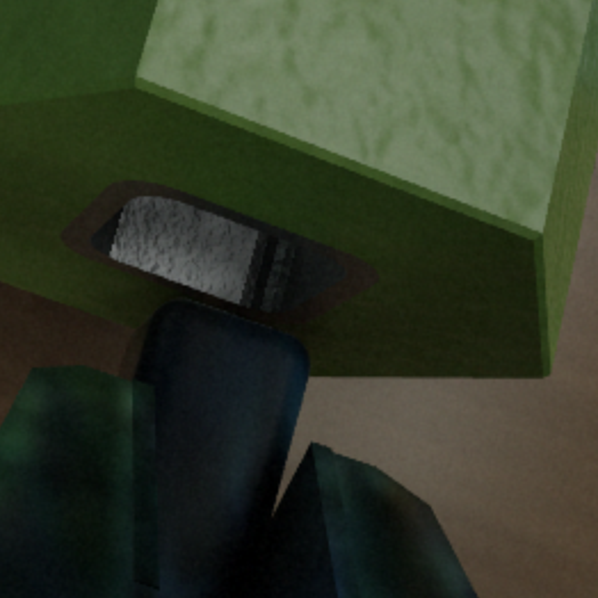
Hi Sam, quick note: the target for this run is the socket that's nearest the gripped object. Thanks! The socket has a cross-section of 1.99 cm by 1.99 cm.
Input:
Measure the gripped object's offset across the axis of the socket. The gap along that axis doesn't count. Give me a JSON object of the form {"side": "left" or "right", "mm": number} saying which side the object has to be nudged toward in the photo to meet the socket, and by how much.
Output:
{"side": "left", "mm": 3}
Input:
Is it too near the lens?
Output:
No
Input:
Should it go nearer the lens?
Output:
Yes
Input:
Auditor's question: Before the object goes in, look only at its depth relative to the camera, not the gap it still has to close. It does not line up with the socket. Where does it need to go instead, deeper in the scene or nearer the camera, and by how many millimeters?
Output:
Nearer the camera, 13 mm
